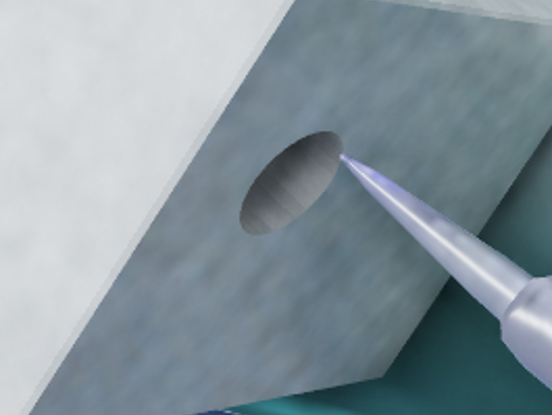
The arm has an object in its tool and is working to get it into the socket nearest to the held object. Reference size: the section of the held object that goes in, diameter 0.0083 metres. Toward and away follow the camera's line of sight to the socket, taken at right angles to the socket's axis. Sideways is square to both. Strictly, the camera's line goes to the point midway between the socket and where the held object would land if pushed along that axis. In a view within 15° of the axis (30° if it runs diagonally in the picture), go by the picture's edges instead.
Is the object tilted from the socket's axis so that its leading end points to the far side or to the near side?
Near side

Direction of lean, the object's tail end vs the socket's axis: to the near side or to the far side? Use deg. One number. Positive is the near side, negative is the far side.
-11

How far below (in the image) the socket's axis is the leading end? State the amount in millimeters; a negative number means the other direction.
-5

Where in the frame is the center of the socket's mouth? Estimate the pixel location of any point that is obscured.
(292, 183)

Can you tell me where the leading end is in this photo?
(341, 155)

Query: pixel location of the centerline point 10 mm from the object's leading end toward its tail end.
(425, 223)

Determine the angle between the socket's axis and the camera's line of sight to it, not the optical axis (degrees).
62

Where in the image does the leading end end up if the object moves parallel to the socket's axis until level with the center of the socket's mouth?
(328, 142)
